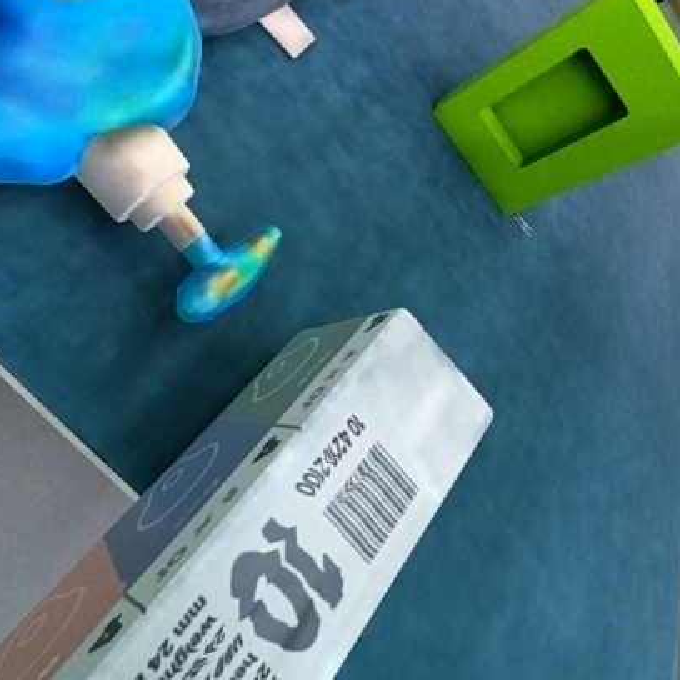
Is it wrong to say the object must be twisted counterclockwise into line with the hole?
Yes
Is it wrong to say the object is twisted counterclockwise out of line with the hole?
No
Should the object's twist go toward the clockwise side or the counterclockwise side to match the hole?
clockwise
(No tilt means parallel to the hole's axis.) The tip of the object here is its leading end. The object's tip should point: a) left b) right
a
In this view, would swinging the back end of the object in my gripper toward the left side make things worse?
Yes
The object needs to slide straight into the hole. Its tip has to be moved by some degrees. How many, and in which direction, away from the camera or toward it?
6.9 degrees, away from the camera.
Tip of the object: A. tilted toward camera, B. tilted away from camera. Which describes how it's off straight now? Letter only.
A
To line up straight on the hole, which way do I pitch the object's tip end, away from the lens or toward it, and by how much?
Away from the lens, 6.9°
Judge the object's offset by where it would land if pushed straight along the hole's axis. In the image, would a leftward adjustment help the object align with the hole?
No
